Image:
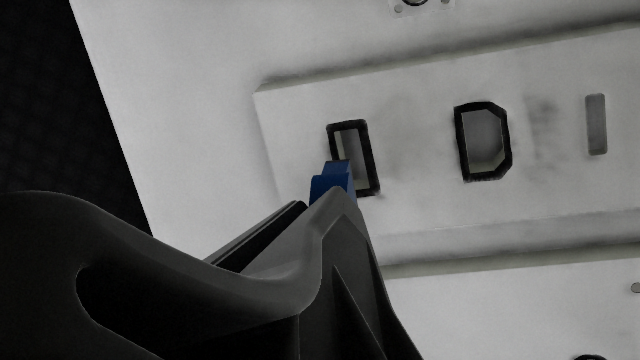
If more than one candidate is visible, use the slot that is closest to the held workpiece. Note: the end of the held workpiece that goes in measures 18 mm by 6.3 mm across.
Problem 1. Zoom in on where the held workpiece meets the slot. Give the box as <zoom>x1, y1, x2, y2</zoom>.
<zoom>280, 80, 420, 220</zoom>
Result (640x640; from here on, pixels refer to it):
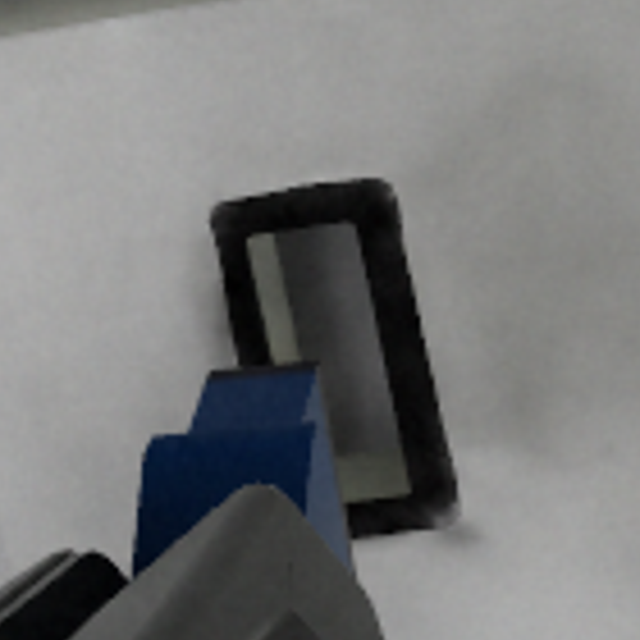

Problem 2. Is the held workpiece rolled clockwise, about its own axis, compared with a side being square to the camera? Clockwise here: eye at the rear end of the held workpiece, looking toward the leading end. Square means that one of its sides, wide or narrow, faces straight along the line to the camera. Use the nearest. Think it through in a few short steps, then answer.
Across its leading end, its midline runs from (235, 510) to (343, 501)
Square to the camera, that would run from (236, 491) to (342, 520)
So it's rolled about 23° counterclockwise
Answer: no

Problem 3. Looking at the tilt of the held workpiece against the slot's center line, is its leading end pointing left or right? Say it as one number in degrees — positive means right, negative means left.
-2

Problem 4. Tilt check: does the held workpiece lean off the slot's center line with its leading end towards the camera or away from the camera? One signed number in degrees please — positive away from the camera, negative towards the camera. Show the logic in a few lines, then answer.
Leading end at (289, 506)
10 mm back along its center line: (265, 596)
If it were straight, that would be at (262, 585)
The difference has a component of 9.3 px away from the camera
At about 16.27 px/mm, that's 9.3 / 16.27 = 0.6 mm
Its rear end leans asin(0.6 / 10) = 3° that way, so its leading end points towards the camera
Answer: -3

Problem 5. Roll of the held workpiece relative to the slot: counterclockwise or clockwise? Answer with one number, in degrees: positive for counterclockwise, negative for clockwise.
-3

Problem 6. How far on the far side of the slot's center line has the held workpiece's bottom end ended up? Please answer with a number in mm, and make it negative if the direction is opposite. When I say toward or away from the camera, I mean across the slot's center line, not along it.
-0.3

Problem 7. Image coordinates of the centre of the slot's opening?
(328, 370)

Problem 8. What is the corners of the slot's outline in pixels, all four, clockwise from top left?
(241, 237), (355, 220), (413, 499), (303, 513)

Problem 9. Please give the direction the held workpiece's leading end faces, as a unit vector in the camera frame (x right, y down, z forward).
[0.16, -0.47, 0.87]

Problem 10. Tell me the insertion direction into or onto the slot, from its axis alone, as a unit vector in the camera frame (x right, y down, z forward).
[0.18, -0.41, 0.89]

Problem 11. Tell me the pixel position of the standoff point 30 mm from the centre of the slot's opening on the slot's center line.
(253, 584)

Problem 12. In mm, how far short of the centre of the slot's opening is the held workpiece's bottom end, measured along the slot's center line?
20.3 mm

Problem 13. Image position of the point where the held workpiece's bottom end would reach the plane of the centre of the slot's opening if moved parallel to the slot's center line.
(336, 368)

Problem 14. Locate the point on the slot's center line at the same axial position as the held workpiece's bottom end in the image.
(280, 507)
